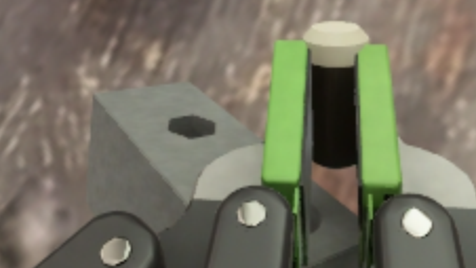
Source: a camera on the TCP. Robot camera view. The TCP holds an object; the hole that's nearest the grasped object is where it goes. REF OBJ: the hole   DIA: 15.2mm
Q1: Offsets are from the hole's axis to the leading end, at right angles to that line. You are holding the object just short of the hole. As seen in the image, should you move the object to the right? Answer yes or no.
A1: No
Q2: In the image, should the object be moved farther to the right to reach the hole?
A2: No
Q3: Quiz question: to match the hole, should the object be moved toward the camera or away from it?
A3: Toward it
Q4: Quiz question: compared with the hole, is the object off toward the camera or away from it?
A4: Away from it
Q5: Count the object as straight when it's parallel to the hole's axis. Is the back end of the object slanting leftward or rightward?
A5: It slants leftward.
